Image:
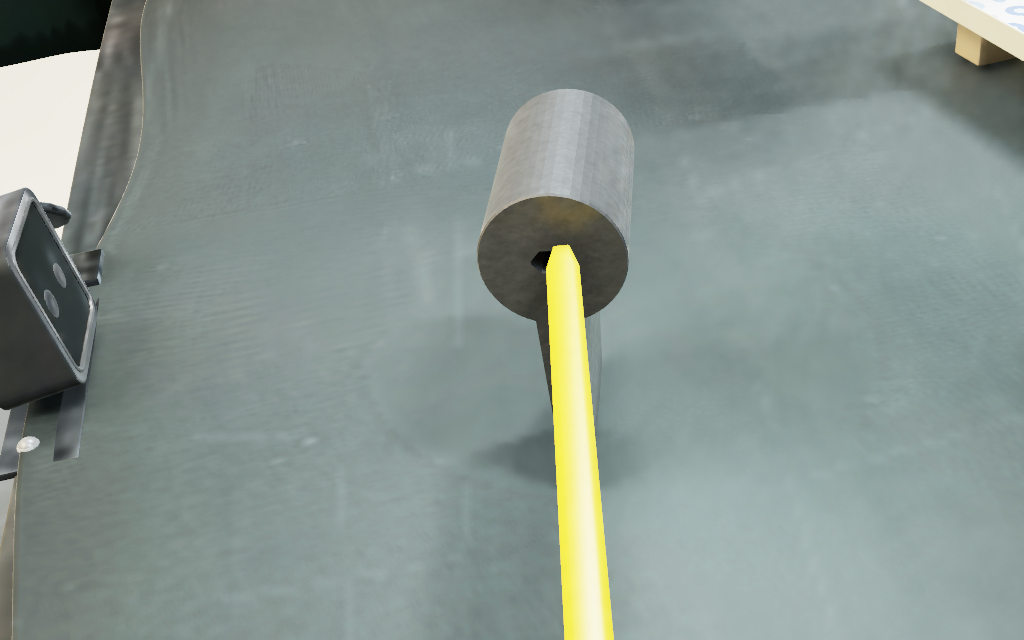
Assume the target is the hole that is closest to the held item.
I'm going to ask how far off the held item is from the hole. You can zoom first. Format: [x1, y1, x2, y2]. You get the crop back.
[470, 160, 670, 360]
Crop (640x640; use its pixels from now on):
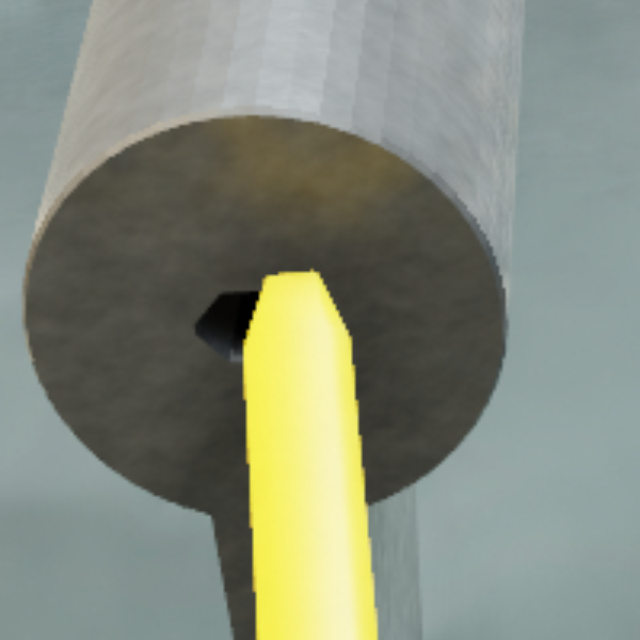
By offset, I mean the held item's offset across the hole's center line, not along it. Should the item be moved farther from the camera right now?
Yes
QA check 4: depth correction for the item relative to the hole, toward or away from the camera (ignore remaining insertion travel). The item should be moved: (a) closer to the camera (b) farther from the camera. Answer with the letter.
b
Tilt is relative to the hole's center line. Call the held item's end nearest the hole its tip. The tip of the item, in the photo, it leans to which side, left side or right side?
left
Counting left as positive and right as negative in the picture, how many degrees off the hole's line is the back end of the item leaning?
-6°
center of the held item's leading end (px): x=292, y=276
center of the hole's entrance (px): x=262, y=326
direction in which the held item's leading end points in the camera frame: [0.00, -0.58, 0.81]
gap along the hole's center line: 4 mm
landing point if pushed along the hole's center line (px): x=296, y=243
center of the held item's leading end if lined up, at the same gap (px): x=257, y=360
